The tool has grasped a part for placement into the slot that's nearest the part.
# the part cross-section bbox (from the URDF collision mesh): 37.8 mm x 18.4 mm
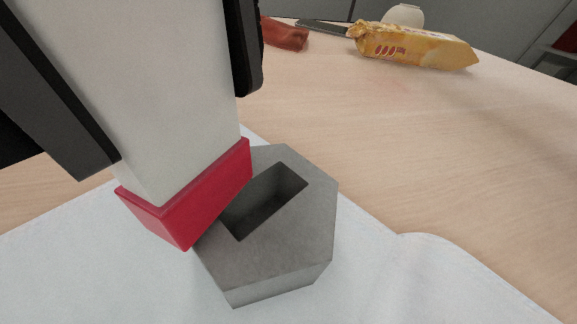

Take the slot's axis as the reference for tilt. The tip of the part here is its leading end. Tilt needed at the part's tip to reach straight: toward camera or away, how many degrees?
Away, 4°
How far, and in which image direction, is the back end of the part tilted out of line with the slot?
2° to the left
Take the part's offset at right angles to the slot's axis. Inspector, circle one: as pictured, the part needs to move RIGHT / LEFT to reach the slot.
Right
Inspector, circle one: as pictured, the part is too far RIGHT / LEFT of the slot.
Left
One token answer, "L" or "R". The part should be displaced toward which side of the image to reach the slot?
R
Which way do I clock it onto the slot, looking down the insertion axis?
Clockwise
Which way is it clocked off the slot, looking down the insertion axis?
Counterclockwise
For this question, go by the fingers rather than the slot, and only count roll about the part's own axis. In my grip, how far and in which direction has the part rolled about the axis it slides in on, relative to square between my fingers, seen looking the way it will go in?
6° counterclockwise
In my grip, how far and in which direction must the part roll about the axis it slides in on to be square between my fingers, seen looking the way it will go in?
6° clockwise
